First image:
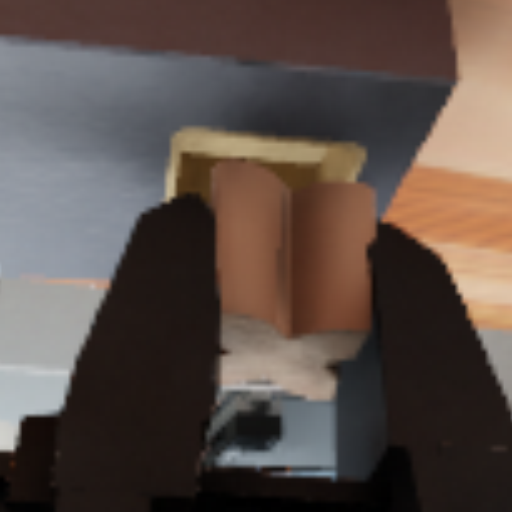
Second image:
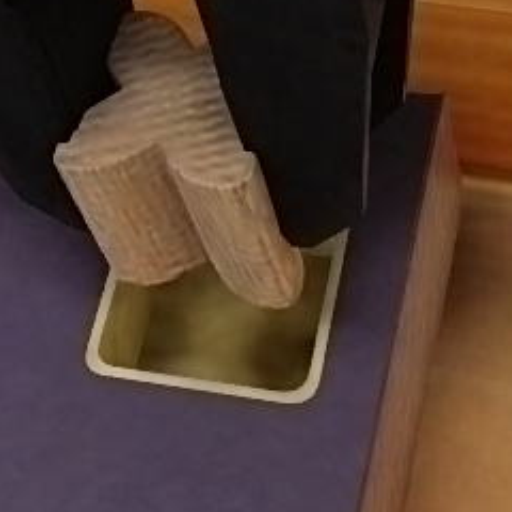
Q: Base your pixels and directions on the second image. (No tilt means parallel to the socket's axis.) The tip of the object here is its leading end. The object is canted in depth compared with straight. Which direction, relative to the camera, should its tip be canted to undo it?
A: Away from the camera
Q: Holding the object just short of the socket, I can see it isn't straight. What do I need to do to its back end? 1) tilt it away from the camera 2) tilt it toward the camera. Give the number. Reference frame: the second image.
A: 2
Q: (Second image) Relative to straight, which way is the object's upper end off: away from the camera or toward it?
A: Its upper end is off away from the camera.
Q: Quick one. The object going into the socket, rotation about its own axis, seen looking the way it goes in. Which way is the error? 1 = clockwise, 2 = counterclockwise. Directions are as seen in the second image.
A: 1
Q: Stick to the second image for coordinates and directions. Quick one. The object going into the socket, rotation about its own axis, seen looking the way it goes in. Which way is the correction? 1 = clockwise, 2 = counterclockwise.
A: 2
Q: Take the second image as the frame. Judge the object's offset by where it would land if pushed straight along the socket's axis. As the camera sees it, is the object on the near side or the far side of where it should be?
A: the far side
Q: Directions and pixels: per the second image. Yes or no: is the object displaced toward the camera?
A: No
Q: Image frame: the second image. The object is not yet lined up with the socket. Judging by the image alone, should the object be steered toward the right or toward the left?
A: Toward the left
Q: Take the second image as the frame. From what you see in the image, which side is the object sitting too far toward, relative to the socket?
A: The right
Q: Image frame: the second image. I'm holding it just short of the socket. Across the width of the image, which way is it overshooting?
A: To the right.
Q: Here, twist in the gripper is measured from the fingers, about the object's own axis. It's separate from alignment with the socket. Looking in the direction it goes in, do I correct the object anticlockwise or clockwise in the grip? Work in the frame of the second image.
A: anticlockwise
